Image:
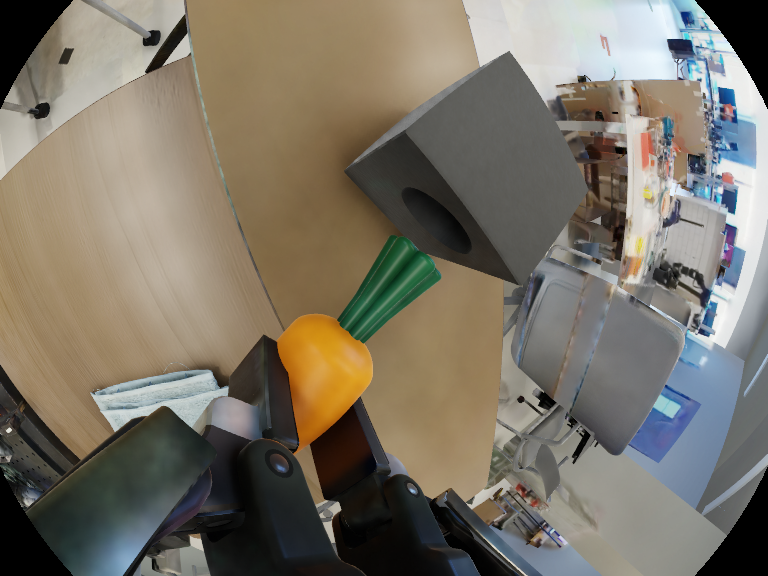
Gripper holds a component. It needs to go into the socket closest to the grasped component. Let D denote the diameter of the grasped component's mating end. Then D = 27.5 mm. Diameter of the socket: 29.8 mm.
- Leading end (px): (418, 252)
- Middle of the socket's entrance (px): (435, 221)
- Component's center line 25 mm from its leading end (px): (364, 315)
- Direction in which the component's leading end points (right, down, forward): [0.66, -0.75, 0.04]
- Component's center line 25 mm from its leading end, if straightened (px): (362, 313)
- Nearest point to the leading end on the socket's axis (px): (410, 248)
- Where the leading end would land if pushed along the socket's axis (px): (444, 225)
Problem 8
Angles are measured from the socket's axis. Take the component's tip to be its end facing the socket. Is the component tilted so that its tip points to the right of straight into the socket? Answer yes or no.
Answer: no
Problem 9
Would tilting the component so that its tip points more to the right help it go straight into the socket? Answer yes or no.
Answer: yes
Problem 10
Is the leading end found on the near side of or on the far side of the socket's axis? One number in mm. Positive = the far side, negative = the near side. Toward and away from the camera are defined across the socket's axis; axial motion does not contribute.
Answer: -4
